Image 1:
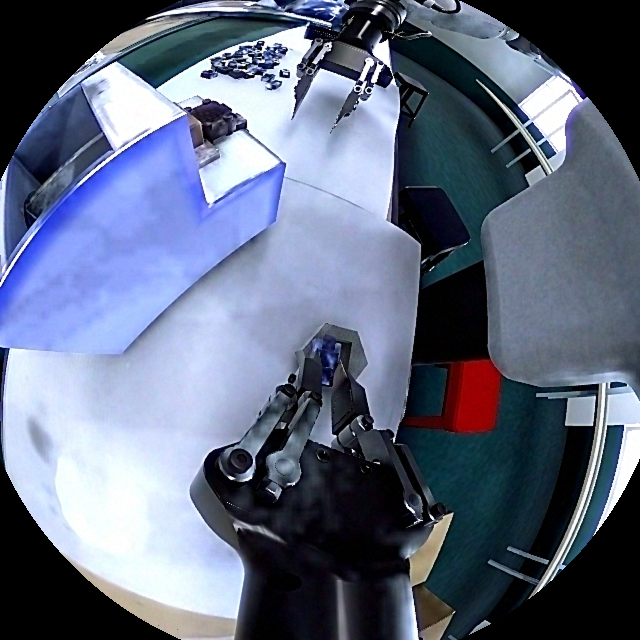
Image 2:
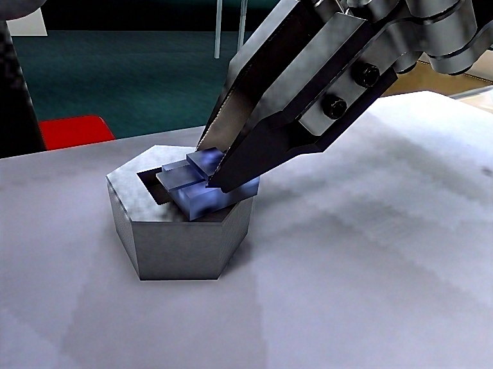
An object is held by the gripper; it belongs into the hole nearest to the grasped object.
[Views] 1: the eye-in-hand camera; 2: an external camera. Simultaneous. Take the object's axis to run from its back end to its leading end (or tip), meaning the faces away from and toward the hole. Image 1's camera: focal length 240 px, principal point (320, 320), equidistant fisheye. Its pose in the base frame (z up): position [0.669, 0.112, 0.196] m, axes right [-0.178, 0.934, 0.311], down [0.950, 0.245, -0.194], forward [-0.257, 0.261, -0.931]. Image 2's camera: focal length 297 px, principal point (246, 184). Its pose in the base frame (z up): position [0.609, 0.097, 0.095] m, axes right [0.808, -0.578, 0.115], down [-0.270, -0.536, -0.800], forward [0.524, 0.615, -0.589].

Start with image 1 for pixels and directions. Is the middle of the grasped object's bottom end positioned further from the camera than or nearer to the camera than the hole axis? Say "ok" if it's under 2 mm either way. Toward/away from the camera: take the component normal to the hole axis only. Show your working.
Image 1: leading end at (321, 360), hole at (337, 357)
Image 2: leading end at (210, 191), hole at (183, 178)
Let g be the gap along the axis, d the offset away from image 1's camera, and s the offset downward in image 1
s ≈ 0.8 mm
In image 1 it looks -11.4 mm out along the axis: 0.38 g + 0.92 d - 0.01 s = -11.4
In image 2 it looks -4.6 mm out along the axis: 0.81 g + 0.42 d + 0.4 s = -4.6
Solving: g = 0.4 mm, d = -12.6 mm
So: Nearer

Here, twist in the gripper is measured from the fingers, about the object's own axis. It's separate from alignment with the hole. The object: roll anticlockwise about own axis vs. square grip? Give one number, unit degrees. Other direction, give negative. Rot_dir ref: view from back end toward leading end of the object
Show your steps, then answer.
Across its leading end, its midline runs from (319, 377) to (324, 342)
Square in the fingers, that would run from (314, 376) to (329, 344)
So it's rolled about 17° anticlockwise
So: 17

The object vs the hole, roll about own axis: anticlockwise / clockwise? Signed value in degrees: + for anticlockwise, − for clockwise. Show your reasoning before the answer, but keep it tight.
Across its leading end, its midline runs from (319, 377) to (324, 342)
Matched to the hole, that would run from (318, 377) to (325, 342)
So it's rolled about 1° anticlockwise
So: 1

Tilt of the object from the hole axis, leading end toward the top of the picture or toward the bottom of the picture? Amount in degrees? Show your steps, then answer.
Leading end at (321, 360)
10 mm back along its center line: (326, 359)
If it were straight, that would be at (326, 359)
The difference has a component of 0.1 px toward the top of the picture
At about 1.46 px/mm, that's 0.1 / 1.46 = 0.1 mm
Its back end leans asin(0.1 / 10) = 1° that way, so its leading end points toward the bottom of the picture
So: Down, 1°

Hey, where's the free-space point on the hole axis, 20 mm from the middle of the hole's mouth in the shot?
(348, 355)

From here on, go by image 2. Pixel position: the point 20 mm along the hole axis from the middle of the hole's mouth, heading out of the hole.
(182, 127)

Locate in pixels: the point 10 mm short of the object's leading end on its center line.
(211, 166)

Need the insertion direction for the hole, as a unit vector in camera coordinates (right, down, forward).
[-0.12, 0.80, 0.59]

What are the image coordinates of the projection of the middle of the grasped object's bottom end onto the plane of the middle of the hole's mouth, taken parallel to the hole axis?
(210, 192)

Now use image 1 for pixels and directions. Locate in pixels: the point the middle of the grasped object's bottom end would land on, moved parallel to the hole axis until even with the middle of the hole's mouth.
(321, 360)

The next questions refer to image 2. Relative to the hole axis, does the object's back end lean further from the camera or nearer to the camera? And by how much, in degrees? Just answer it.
0°
